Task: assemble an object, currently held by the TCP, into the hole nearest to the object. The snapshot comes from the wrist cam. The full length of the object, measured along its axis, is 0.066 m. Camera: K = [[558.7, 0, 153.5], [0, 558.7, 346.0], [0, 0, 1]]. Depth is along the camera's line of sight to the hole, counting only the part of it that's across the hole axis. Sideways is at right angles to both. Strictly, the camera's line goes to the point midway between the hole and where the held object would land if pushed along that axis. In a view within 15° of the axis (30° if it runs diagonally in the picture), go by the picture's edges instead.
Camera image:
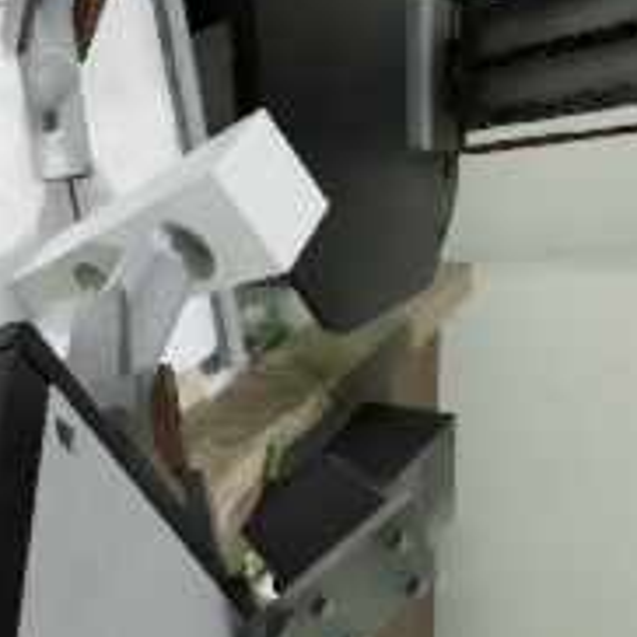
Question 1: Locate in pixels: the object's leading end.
(154, 278)

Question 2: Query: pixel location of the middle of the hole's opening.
(182, 252)

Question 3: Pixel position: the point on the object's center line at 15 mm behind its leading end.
(141, 306)

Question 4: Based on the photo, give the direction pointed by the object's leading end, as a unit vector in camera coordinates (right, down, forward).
[0.30, -0.71, 0.64]

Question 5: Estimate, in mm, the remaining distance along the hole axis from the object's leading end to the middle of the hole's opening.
17.6 mm

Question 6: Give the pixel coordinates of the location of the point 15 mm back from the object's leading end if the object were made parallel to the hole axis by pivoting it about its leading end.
(132, 307)

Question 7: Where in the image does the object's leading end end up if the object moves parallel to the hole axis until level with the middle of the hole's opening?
(178, 247)

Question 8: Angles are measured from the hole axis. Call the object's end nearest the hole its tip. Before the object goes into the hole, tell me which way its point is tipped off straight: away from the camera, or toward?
Away

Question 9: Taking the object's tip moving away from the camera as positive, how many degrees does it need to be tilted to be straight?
-13°

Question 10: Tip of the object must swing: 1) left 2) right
2

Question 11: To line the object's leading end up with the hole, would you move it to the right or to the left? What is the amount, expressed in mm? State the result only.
right, 2.4 mm

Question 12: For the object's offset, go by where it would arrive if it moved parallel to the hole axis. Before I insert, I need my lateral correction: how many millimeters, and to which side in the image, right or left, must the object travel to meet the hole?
2.4 mm, right
